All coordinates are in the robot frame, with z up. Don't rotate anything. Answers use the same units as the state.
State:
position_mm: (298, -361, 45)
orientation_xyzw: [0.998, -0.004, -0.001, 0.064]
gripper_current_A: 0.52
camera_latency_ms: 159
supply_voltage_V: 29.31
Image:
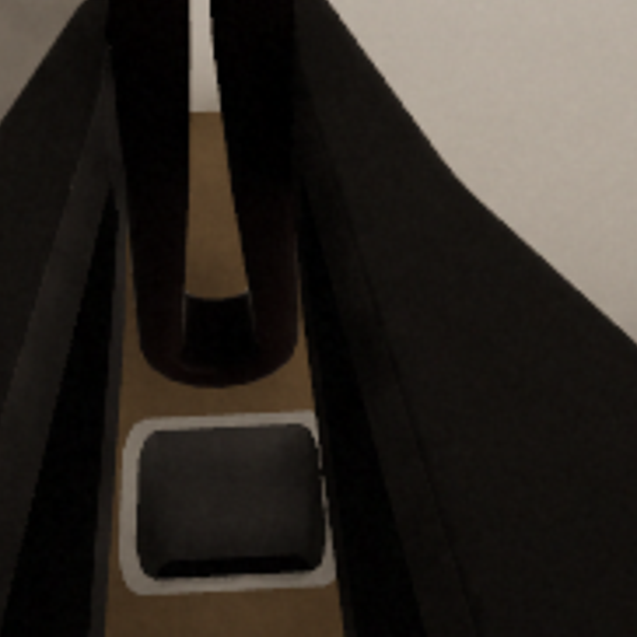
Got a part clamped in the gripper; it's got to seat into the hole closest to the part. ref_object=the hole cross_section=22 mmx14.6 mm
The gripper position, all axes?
(298, -361, 45)
